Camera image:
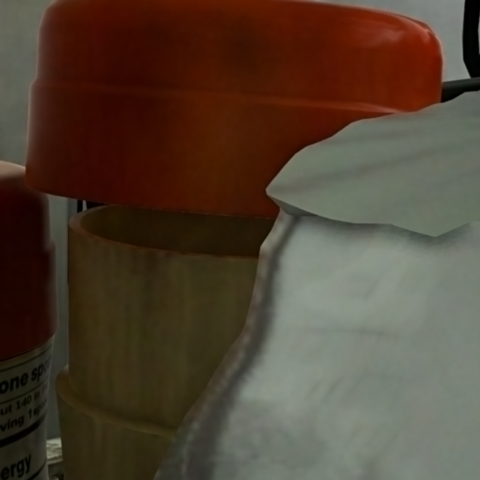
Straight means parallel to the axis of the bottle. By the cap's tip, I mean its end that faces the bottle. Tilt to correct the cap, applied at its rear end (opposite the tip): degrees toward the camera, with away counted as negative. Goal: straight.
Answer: 4°

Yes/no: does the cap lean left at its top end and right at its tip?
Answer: no

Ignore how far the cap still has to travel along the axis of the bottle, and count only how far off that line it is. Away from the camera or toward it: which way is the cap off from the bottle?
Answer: toward

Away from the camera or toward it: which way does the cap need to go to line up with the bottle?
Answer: away

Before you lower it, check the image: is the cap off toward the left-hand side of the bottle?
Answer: Yes

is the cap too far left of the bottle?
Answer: yes
